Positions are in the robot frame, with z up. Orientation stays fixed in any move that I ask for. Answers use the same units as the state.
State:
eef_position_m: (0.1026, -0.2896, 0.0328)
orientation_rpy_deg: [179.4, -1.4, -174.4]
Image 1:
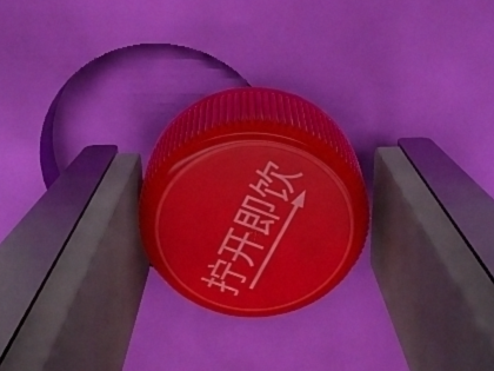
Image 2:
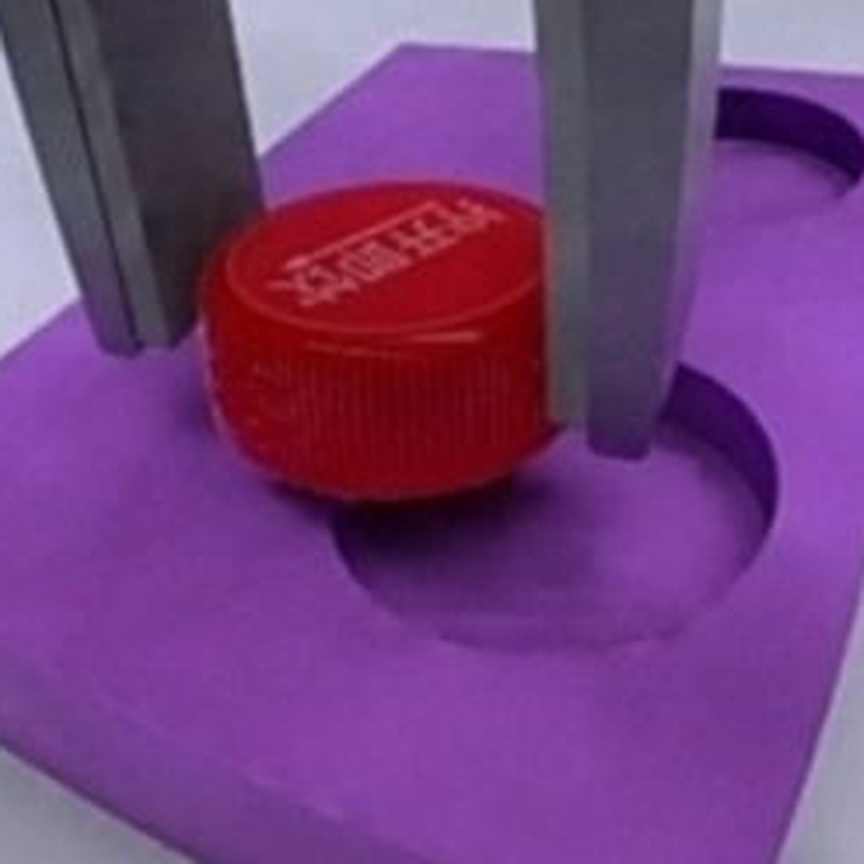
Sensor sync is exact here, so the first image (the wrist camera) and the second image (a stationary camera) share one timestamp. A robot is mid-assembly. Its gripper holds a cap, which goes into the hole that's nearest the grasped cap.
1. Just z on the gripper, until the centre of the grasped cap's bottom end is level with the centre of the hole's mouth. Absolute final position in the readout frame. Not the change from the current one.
(0.1026, -0.2896, 0.0277)
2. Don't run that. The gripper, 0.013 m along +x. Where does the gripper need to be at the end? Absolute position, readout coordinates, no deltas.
(0.1156, -0.2896, 0.0328)
